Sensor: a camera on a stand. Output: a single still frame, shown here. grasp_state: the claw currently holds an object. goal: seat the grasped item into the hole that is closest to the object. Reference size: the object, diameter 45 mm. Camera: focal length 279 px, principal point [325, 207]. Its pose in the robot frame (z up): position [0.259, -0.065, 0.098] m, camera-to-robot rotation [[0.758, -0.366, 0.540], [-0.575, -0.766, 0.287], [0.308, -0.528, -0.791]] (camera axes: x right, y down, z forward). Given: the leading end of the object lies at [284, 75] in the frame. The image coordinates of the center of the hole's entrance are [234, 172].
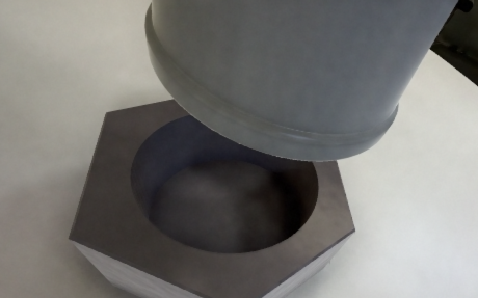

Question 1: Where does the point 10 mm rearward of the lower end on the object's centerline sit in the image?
[298, 22]
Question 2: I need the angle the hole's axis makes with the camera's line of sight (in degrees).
39
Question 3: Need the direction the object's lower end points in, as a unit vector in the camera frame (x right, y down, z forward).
[-0.35, 0.52, 0.78]
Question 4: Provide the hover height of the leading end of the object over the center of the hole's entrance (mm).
33
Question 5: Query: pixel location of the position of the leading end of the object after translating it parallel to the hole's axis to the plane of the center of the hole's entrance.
[262, 179]
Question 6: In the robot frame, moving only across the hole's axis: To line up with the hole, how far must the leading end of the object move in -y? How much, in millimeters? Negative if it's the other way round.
-5
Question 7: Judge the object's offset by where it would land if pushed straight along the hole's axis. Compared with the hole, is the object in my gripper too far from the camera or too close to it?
It's too close to the camera.
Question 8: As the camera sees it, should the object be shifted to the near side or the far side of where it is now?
the far side
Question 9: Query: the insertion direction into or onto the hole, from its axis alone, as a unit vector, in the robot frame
[0.00, 0.00, -1.00]
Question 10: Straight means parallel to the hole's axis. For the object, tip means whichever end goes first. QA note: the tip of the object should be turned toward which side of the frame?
Right
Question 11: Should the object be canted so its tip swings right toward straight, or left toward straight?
Right
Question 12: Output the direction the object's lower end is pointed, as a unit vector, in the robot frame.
[-0.04, 0.02, -1.00]
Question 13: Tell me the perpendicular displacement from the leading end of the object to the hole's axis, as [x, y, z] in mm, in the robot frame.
[-5.8, 5.3, 0.0]
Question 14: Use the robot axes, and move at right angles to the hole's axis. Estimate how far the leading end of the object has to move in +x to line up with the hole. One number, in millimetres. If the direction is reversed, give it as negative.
-6
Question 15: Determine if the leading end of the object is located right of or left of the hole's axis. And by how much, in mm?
8 mm right
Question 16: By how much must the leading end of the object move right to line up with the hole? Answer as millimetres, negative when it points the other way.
-8
